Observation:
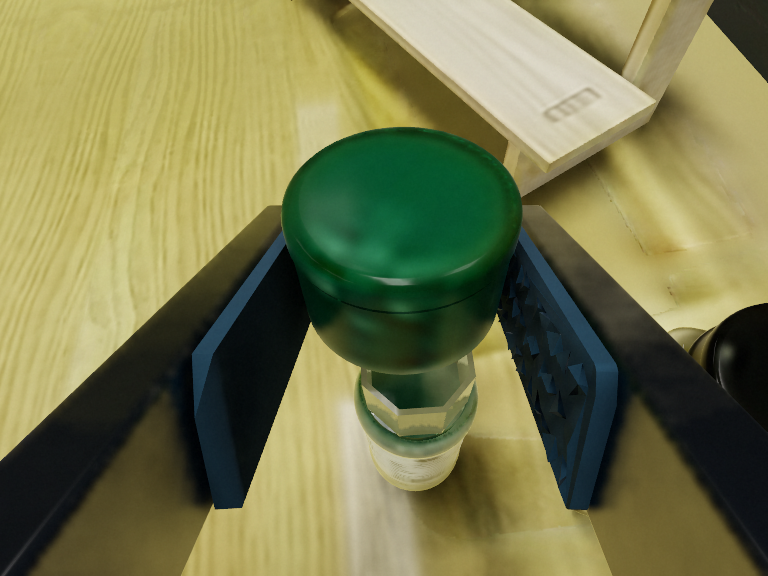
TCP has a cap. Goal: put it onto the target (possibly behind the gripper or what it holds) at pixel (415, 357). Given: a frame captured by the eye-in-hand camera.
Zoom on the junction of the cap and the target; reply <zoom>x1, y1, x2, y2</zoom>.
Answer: <zoom>150, 110, 550, 510</zoom>
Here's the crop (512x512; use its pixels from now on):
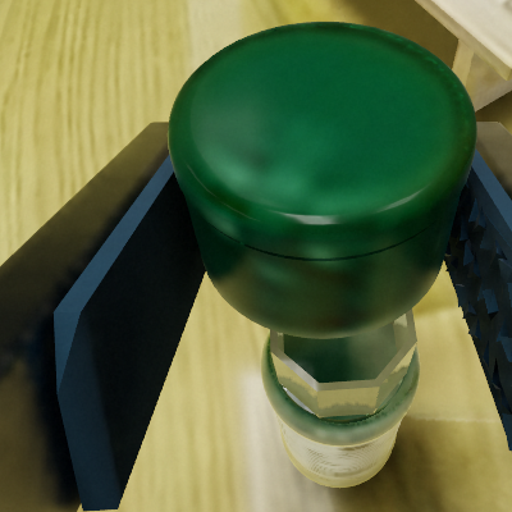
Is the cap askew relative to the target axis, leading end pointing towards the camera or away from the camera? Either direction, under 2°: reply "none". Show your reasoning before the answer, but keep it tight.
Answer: Leading end at (322, 231)
20 mm back along its center line: (320, 126)
If it were straight, that would be at (320, 144)
The difference has a component of 19.1 px away from the camera
At about 6.9 px/mm, that's 19.1 / 6.9 = 2.8 mm
Its rear end leans asin(2.8 / 20) = 8° that way, so its leading end points towards the camera
Final answer: towards
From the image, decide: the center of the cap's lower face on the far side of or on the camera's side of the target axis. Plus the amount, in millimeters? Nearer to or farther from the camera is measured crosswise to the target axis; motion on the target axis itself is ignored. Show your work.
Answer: Leading end at (322, 231), target at (340, 317)
Gap along the axis ≈ 33.1 mm
Pushed straight on, it lands at (324, 318)
Its miss has a component of 1.2 px towards the camera
Scale that way ≈ 5.01 px/mm
Offset = 1.2 / 5.01 = 0.2 mm
Final answer: camera's side, 0.2 mm
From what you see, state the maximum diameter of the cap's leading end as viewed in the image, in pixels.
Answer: 244 px
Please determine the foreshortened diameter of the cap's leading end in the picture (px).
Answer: 195 px
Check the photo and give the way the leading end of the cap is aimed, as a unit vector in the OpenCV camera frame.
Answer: [0.04, 0.61, 0.79]
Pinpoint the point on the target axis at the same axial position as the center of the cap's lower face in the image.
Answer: (343, 230)
